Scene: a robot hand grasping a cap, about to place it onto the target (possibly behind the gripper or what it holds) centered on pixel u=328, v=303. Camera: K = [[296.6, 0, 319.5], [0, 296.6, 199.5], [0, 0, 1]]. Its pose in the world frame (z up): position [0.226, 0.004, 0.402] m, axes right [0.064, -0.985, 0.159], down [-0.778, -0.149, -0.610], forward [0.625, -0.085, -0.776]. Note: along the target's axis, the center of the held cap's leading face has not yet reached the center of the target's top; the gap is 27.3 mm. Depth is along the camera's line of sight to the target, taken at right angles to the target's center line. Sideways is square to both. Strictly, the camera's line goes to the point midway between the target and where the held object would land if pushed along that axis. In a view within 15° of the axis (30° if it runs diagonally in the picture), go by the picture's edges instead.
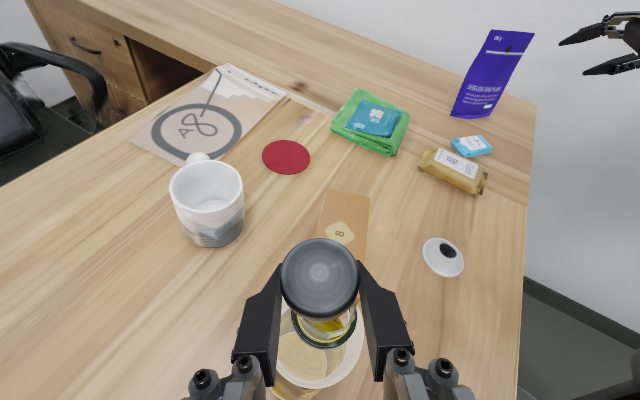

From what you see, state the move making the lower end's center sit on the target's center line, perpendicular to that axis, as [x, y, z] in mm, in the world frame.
[-1.3, -9.7, 0.0]
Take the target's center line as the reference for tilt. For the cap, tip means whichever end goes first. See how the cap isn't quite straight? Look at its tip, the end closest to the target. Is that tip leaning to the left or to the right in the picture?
Right
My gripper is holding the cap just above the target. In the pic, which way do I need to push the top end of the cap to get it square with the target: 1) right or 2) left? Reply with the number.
1
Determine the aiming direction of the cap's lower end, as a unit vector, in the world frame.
[0.12, -0.17, -0.98]
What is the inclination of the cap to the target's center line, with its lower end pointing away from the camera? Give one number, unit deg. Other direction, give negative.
10.0
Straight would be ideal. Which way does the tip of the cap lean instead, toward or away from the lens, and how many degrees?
Away from the lens, 10.0°
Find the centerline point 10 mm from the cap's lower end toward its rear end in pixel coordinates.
[319, 274]
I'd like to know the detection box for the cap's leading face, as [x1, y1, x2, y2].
[281, 244, 358, 322]
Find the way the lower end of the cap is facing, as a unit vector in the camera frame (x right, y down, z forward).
[0.02, 0.53, 0.85]
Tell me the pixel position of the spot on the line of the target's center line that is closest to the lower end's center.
[337, 285]
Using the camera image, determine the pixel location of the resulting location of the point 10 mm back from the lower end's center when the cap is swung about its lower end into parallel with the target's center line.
[323, 272]
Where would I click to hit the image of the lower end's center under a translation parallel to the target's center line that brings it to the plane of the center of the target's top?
[312, 299]
